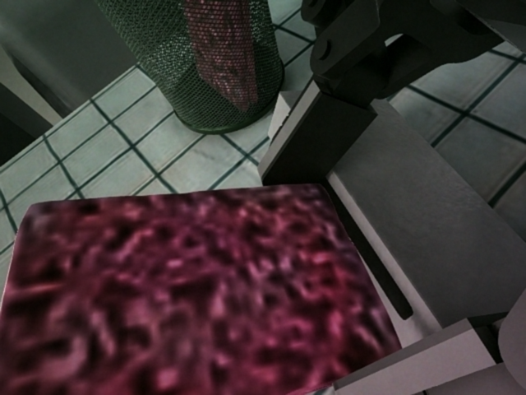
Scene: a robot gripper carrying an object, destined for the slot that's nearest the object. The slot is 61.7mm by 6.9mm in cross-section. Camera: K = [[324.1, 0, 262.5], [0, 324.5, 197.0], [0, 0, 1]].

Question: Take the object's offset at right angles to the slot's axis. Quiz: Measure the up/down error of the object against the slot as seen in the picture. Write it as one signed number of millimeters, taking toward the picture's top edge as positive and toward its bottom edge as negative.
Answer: -8.7 mm
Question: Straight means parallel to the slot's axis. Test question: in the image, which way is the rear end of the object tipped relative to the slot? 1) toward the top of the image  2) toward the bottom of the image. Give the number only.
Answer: 1
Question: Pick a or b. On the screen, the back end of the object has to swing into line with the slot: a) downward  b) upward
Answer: a
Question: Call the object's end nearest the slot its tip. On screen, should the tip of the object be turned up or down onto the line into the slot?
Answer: up
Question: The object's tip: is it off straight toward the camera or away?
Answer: Toward, by 4°.
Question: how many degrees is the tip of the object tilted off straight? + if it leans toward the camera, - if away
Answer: +4°
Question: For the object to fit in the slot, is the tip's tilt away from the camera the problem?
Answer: No
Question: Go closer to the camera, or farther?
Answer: Farther.
